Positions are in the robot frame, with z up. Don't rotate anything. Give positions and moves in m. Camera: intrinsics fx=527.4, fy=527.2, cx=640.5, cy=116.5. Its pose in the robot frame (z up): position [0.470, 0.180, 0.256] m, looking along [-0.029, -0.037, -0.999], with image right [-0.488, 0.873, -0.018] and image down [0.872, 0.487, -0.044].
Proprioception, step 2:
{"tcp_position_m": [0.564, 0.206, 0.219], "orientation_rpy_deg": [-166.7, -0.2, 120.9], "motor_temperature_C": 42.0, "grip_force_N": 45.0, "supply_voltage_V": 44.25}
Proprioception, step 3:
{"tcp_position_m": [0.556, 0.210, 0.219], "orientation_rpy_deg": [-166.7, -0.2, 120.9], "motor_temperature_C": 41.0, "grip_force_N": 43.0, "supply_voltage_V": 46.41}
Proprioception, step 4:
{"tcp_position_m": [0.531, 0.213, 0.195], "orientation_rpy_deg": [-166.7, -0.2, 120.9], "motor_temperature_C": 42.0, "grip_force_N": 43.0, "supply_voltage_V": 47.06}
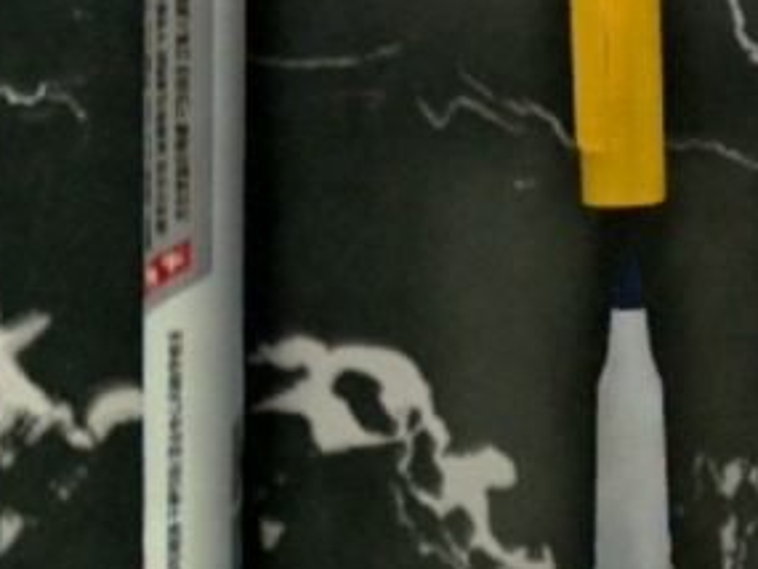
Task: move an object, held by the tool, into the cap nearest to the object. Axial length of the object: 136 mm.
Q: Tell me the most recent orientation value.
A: [-166.7, -0.2, 120.9]
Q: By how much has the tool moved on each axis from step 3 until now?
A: [-0.025, 0.003, -0.024]
